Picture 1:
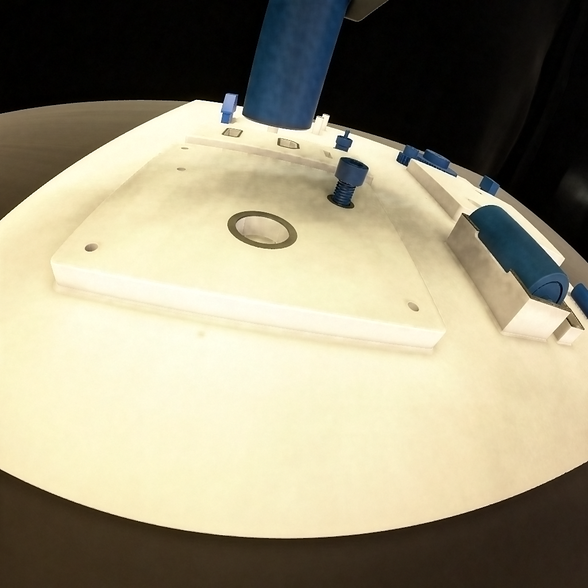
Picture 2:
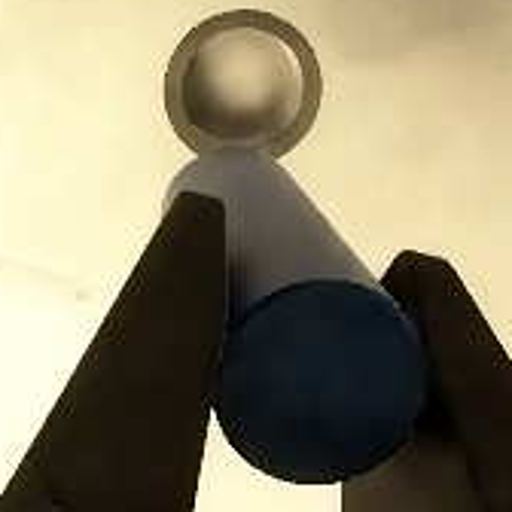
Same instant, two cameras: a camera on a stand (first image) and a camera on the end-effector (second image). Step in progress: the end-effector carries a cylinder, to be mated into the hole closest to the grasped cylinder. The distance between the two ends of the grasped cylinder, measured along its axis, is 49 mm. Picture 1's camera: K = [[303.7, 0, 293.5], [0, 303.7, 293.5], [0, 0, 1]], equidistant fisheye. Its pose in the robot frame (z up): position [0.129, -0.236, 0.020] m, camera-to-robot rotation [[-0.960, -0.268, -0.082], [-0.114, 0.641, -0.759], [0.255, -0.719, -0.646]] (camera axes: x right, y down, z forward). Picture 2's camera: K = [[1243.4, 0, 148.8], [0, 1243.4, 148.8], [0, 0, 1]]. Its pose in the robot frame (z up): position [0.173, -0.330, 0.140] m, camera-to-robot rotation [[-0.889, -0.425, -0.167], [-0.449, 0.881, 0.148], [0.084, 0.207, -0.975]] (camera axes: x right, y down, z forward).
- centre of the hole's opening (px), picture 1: [262, 228]
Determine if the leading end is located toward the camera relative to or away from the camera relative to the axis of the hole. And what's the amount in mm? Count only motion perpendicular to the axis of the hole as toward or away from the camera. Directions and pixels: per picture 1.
10 mm toward
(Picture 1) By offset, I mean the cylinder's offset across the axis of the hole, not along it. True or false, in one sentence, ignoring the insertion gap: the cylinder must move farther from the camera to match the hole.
True, it must move farther from the camera.
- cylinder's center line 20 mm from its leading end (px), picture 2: [259, 269]
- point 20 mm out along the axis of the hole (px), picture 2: [268, 116]
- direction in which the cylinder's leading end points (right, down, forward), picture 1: [-0.24, 0.72, 0.65]
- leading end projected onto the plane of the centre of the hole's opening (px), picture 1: [247, 243]
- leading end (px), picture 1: [276, 121]
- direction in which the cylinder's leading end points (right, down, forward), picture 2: [-0.07, -0.20, 0.98]
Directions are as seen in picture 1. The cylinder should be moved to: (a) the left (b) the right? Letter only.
b
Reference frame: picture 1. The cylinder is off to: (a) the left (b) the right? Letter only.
a
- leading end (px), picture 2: [231, 217]
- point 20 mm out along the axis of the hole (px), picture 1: [277, 168]
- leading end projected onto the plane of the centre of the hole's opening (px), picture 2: [193, 151]
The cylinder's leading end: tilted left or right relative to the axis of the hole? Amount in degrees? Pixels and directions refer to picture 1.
0.9° right
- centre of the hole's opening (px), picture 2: [243, 89]
